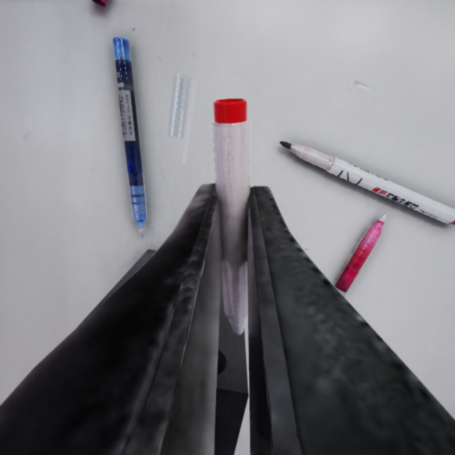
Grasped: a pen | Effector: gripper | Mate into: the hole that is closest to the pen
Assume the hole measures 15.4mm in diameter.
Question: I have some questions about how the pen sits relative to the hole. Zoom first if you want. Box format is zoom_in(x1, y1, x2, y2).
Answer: zoom_in(190, 250, 340, 400)
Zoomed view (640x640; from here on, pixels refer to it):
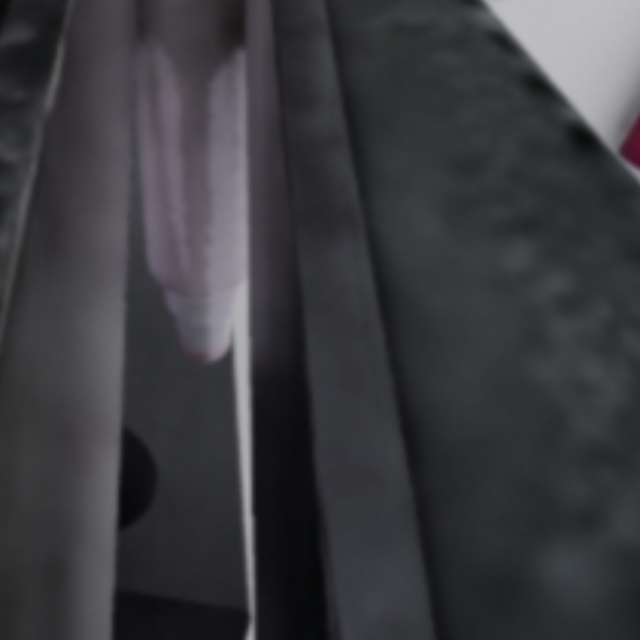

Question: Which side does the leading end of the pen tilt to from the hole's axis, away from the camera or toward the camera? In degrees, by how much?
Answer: away, 18°

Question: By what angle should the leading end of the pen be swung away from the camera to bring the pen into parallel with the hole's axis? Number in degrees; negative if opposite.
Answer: -18

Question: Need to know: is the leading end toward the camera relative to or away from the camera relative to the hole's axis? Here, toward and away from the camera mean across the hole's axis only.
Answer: away

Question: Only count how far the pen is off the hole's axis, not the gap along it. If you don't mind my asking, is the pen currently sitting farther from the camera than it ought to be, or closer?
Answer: farther

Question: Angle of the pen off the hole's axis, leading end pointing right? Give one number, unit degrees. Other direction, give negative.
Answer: 10
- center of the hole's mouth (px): (75, 468)
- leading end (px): (204, 348)
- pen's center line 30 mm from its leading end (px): (196, 104)
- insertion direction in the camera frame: [-0.17, 0.95, 0.26]
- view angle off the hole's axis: 48°

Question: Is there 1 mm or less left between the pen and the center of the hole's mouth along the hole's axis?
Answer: no
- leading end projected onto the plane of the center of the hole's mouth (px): (182, 449)
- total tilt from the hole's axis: 20°
